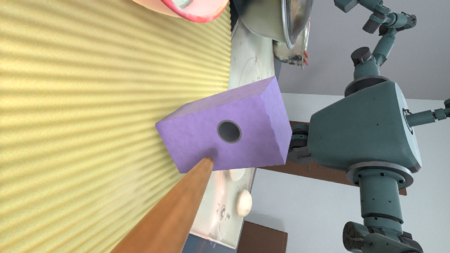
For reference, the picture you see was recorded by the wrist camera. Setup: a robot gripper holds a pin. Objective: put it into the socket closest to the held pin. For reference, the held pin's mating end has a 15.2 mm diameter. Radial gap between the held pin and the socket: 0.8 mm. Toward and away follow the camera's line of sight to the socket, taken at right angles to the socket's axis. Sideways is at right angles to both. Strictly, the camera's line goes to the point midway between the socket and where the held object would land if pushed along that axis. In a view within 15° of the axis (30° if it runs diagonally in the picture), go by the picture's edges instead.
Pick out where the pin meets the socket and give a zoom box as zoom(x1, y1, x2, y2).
zoom(160, 80, 310, 230)
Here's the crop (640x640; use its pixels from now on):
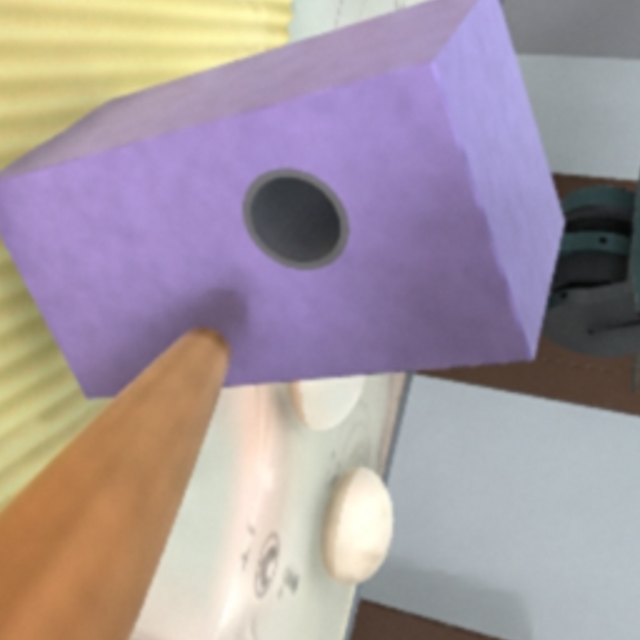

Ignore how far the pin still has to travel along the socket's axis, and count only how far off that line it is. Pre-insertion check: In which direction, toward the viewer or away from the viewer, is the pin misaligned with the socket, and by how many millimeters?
Away from the viewer, 6.8 mm

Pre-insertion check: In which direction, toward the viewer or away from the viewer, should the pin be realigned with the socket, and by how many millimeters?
Toward the viewer, 6.8 mm

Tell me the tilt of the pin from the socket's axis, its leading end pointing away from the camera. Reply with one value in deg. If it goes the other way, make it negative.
7

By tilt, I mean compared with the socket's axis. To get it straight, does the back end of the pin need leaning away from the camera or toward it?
Away from the camera

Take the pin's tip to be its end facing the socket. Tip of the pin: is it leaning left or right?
Left.
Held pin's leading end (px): [207, 348]
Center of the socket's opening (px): [294, 220]
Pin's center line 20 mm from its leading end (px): [153, 431]
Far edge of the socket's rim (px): [271, 250]
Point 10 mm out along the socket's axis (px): [272, 248]
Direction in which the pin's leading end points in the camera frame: [0.28, -0.38, 0.88]

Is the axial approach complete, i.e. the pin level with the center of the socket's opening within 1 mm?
No
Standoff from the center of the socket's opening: 30.1 mm
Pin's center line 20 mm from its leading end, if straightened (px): [139, 436]
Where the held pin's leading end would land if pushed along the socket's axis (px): [282, 250]
